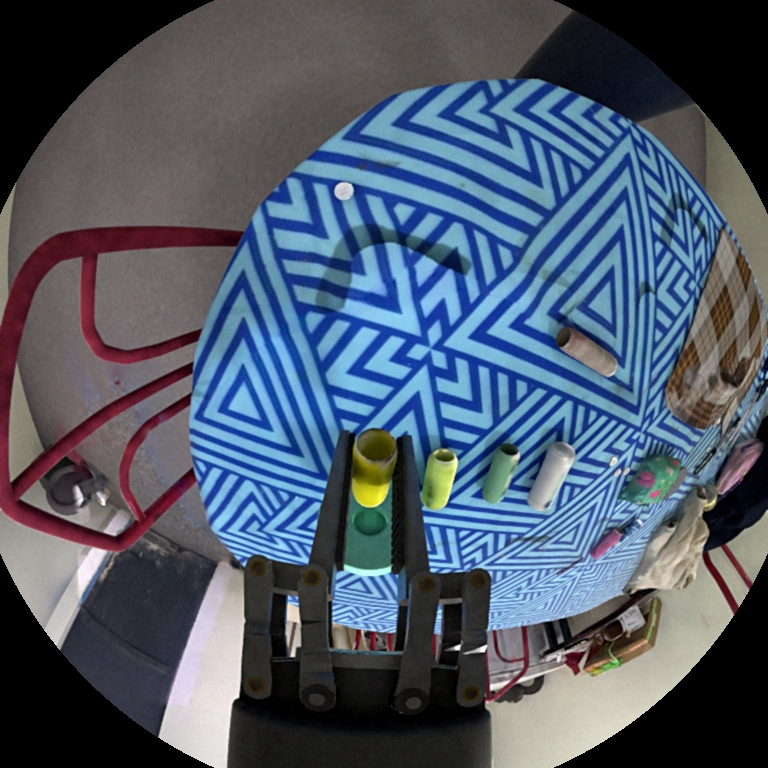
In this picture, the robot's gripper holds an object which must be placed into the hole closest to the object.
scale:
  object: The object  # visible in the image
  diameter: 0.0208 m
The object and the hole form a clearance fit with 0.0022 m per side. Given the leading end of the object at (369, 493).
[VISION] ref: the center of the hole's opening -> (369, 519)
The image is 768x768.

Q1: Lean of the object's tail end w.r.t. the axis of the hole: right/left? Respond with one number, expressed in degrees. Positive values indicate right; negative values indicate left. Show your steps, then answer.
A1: Leading end at (369, 493)
50 mm back along its center line: (375, 452)
If it were straight, that would be at (369, 445)
The difference has a component of 5.5 px right
At about 2.14 px/mm, that's 5.5 / 2.14 = 2.6 mm
Its tail end leans asin(2.6 / 50) = 3° that way, so its leading end points left
So: 3
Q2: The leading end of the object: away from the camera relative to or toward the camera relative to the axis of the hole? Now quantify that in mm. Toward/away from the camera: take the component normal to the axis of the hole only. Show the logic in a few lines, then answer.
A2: Leading end at (369, 493), hole at (369, 519)
Gap along the axis ≈ 35.3 mm
Pushed straight in, it lands at (369, 515)
Its miss has a component of 4.0 px away from the camera
Scale that way ≈ 1.26 px/mm
Offset = 4.0 / 1.26 = 3.2 mm
So: 3.2 mm away
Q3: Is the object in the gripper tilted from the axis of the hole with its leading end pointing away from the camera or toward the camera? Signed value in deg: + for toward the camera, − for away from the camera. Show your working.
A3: If it were straight, the object would be seen about 27° from end-on
It's seen about 23° from end-on
Its tail end leans 27 - 23 = 4° toward the camera, so its leading end points away from the camera
So: -4
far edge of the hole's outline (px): (369, 503)
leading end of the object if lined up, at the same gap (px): (369, 498)
